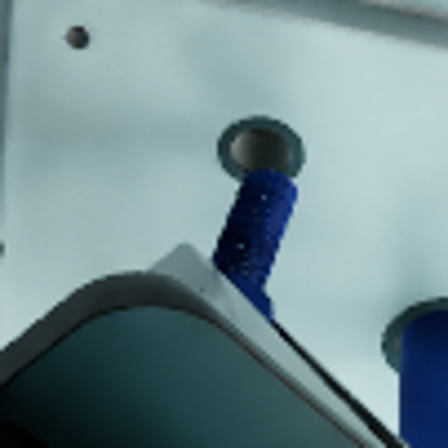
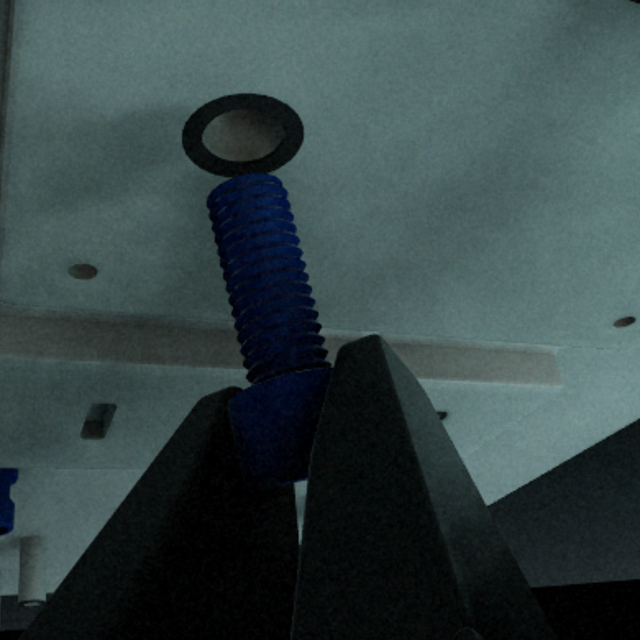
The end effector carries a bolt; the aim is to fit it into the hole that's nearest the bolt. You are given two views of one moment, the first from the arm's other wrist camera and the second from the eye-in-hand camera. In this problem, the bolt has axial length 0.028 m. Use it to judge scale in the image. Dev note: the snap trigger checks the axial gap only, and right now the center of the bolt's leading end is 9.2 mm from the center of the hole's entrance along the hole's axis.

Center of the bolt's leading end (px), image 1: (269, 188)
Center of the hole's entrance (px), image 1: (261, 153)
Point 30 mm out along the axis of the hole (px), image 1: (236, 292)
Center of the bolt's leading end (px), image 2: (245, 194)
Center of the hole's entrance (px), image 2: (243, 138)
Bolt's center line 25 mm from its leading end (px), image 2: (304, 436)
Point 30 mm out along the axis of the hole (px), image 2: (271, 392)
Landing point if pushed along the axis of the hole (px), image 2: (238, 124)
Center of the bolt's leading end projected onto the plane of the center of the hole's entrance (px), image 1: (276, 149)

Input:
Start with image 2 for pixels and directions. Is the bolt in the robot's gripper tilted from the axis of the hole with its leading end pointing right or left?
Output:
Left

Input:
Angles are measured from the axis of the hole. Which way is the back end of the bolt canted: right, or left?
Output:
It's canted right.

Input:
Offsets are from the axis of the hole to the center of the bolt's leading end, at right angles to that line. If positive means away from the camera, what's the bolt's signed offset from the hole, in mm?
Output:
-2.3 mm

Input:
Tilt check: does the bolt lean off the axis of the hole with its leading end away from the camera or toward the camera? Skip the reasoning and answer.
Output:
Toward

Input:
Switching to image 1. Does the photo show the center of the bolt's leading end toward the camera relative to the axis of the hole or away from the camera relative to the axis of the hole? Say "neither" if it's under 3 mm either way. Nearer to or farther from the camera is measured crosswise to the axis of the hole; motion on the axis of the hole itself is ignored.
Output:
neither
